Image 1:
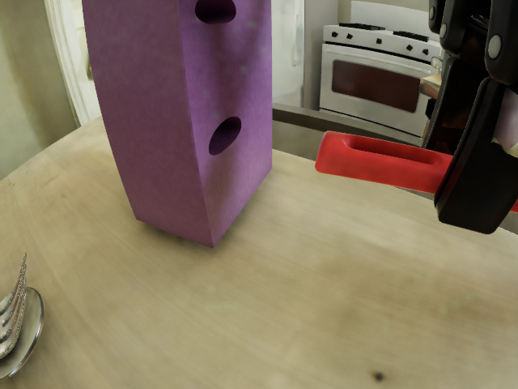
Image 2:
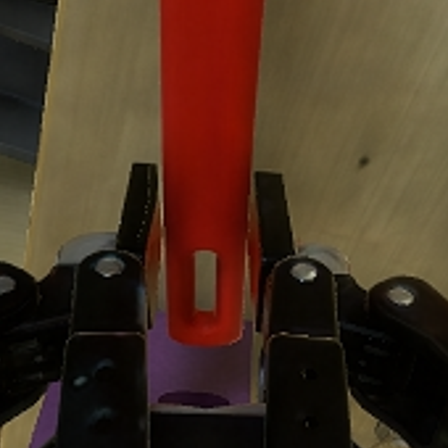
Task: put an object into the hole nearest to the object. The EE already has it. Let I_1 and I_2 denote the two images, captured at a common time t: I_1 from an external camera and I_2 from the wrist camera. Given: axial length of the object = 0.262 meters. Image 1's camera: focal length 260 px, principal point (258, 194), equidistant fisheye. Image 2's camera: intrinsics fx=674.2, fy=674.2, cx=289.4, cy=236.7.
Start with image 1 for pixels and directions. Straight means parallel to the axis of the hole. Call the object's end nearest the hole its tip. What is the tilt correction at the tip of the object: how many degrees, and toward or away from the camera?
3° away from the camera
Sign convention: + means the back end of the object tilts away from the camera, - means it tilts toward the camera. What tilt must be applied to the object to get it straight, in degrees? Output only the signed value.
-3
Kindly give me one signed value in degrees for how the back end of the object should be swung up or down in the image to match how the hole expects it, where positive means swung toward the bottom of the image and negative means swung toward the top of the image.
+2°
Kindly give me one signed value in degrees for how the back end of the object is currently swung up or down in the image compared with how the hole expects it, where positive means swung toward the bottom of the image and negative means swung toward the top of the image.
-2°
